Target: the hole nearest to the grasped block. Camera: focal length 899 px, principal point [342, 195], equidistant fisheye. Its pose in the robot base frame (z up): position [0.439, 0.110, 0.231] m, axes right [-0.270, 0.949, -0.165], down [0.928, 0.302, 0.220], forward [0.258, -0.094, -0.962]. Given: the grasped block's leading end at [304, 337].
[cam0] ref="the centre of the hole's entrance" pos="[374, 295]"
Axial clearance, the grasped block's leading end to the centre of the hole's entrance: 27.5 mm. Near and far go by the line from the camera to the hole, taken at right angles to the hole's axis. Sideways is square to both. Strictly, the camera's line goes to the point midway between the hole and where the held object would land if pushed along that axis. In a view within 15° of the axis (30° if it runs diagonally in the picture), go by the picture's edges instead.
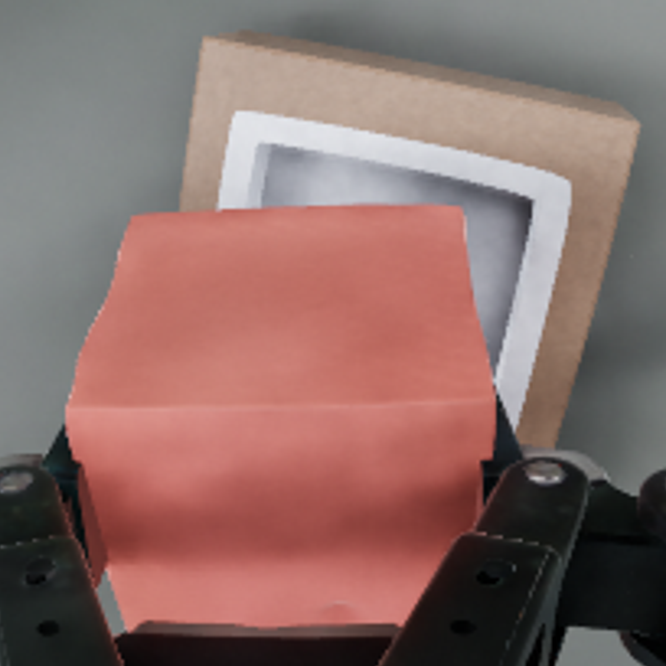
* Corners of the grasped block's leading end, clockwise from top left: [126, 209], [471, 199], [456, 442], [165, 450]
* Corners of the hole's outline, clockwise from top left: [255, 136], [545, 196], [484, 441], [220, 381]
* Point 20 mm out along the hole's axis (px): [361, 326]
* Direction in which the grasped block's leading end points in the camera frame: [-0.02, -0.44, 0.90]
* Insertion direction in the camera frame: [0.17, -0.22, 0.96]
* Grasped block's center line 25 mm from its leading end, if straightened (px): [275, 389]
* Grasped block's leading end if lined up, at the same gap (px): [355, 339]
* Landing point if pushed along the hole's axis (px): [328, 294]

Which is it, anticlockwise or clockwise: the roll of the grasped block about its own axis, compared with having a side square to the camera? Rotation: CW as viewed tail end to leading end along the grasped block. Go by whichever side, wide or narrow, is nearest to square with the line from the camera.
Anticlockwise

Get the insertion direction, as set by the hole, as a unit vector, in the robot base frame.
[0.00, 0.00, -1.00]

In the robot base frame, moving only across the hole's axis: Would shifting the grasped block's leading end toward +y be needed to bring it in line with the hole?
Yes

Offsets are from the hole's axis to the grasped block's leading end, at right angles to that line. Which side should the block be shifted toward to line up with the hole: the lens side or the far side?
the lens side

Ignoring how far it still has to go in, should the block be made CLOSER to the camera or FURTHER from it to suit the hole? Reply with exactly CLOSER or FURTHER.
CLOSER

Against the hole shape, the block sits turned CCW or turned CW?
CCW

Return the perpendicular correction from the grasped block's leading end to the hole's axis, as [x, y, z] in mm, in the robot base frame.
[-3.2, 10.1, 0.0]

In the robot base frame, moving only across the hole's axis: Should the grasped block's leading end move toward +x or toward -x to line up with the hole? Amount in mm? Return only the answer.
-x, 3.2 mm

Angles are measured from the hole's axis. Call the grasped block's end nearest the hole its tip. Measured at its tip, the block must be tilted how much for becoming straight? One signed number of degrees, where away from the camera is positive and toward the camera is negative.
+8°

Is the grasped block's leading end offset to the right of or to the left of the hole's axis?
Left

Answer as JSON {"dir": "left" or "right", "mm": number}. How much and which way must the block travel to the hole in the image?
{"dir": "right", "mm": 9.5}

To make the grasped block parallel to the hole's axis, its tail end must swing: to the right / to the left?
Left
